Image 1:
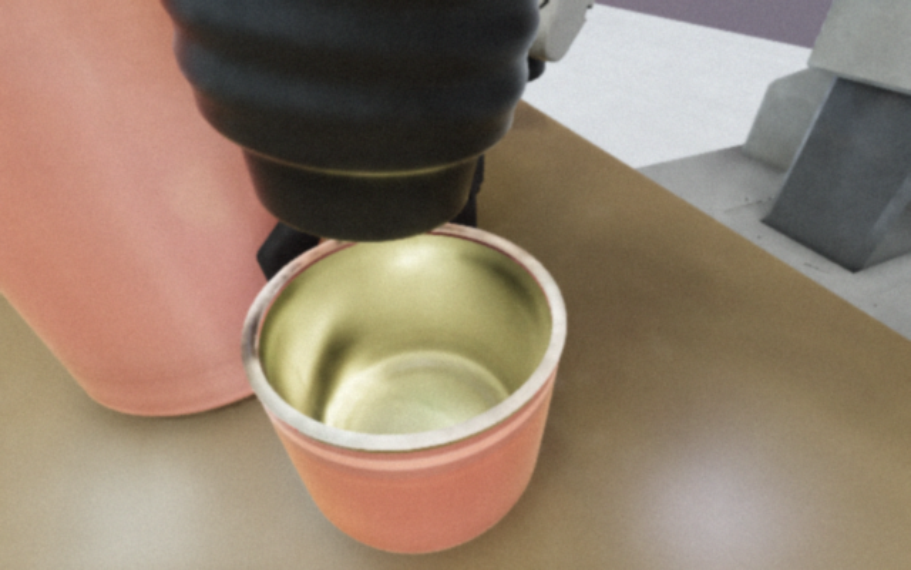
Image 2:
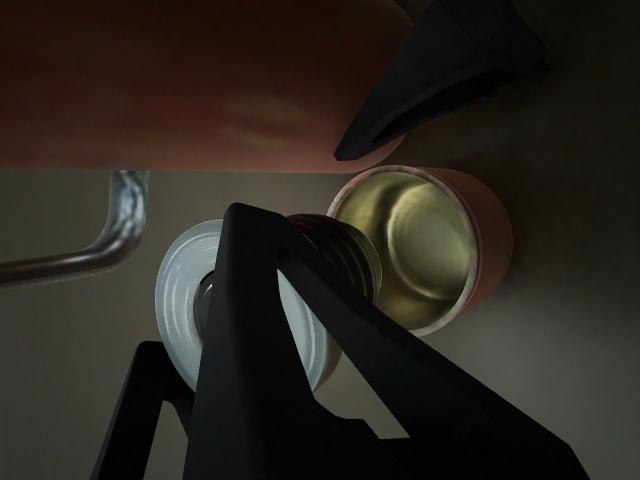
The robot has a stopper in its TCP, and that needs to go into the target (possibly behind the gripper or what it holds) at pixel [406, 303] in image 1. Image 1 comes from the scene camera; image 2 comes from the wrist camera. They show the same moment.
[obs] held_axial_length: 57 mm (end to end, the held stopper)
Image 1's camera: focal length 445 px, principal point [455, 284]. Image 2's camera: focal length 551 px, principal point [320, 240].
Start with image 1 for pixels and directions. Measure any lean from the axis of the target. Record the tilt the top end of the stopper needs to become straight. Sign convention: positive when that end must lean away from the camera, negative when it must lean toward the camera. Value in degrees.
4°
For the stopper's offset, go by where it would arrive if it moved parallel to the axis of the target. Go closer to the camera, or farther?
Farther.
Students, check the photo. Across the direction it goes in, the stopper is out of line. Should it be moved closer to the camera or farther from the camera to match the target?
Farther
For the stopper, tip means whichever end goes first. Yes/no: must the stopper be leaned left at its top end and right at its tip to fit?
yes
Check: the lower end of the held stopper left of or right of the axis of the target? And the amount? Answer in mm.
Left, 4.2 mm
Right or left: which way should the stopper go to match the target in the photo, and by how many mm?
Right, 4.2 mm
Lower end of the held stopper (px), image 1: [366, 184]
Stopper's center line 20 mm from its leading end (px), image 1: [363, 43]
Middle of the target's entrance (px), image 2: [391, 252]
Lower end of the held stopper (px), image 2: [337, 268]
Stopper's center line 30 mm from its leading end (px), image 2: [288, 293]
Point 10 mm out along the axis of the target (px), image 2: [378, 256]
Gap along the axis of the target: 28.6 mm
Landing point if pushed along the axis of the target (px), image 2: [380, 257]
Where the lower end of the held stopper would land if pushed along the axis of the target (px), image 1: [387, 316]
